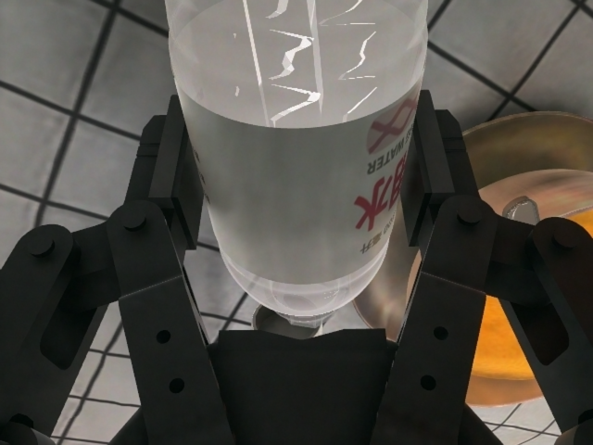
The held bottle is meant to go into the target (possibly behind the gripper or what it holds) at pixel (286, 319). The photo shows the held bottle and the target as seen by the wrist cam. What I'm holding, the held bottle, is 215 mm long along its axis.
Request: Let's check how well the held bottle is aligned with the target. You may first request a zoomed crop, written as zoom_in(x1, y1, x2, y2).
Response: zoom_in(160, 80, 470, 390)
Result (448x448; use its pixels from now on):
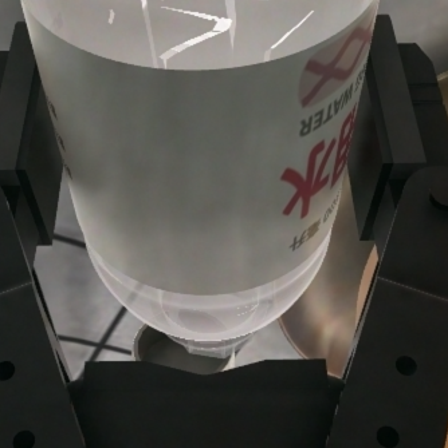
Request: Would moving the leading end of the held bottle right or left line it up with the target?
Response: Left
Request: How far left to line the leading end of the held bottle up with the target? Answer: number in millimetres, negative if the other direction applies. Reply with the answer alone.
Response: 8.9
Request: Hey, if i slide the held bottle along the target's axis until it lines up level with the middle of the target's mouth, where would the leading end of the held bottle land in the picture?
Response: (214, 345)
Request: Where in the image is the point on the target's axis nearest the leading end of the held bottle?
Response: (181, 318)
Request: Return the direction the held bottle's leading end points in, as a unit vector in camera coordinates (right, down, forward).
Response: [0.03, 0.63, 0.78]
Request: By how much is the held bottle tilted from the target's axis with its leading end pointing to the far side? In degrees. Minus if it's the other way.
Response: 13
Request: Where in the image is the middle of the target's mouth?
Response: (182, 345)
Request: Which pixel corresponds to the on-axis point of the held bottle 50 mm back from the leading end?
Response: (211, 205)
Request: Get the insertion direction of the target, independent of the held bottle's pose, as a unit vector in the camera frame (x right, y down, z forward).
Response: [0.02, 0.78, 0.62]
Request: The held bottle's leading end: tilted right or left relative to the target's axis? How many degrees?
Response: Right, 1°
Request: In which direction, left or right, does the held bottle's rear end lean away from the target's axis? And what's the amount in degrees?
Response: Left, 1°
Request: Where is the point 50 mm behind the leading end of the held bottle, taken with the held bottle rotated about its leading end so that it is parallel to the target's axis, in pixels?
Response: (213, 171)
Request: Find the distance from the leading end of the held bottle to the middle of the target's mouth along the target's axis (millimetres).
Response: 11.1 mm
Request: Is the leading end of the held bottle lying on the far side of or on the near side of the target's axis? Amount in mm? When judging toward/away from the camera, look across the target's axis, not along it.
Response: Near side, 0.5 mm
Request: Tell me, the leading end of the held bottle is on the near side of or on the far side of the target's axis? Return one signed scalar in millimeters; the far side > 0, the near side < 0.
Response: -0.5
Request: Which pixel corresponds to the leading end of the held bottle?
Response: (214, 319)
